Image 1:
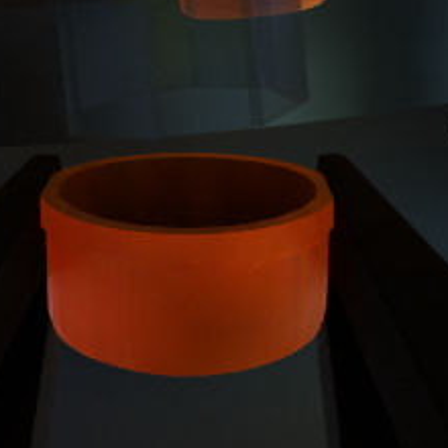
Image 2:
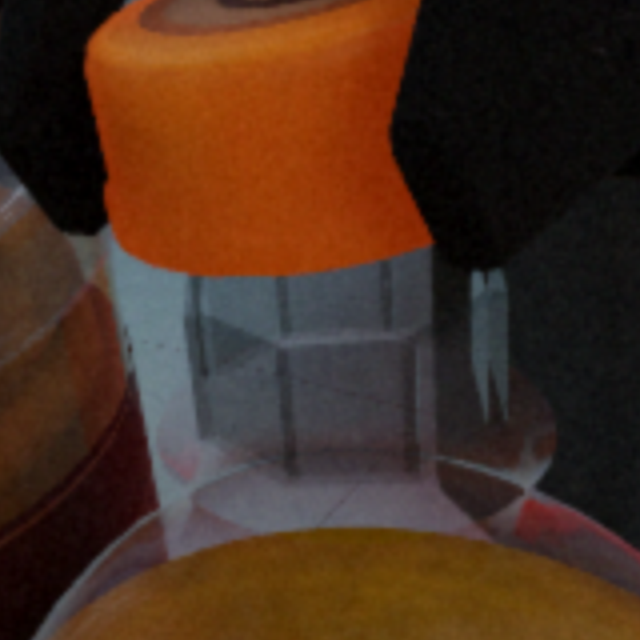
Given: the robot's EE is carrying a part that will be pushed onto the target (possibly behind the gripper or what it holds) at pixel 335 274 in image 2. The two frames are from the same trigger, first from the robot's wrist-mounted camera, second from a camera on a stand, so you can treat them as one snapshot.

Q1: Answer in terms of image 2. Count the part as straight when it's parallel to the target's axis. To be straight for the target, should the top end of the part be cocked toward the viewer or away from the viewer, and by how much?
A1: Toward the viewer, 3°
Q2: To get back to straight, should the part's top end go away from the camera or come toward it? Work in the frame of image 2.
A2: Toward
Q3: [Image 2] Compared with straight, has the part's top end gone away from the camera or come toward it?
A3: Away
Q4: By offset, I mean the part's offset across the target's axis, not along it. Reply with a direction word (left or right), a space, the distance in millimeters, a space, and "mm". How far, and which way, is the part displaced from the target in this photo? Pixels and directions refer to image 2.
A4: left 1.4 mm
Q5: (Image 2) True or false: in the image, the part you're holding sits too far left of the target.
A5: True
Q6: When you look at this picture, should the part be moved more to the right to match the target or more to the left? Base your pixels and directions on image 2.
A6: right
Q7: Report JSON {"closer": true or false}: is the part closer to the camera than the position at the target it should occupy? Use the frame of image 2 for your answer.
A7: {"closer": true}
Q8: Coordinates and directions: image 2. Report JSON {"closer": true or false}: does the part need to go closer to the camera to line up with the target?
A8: {"closer": false}
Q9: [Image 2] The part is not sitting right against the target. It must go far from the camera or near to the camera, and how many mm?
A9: Far from the camera, by 2.1 mm.
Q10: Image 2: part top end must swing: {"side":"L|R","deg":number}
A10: {"side":"R","deg":4}
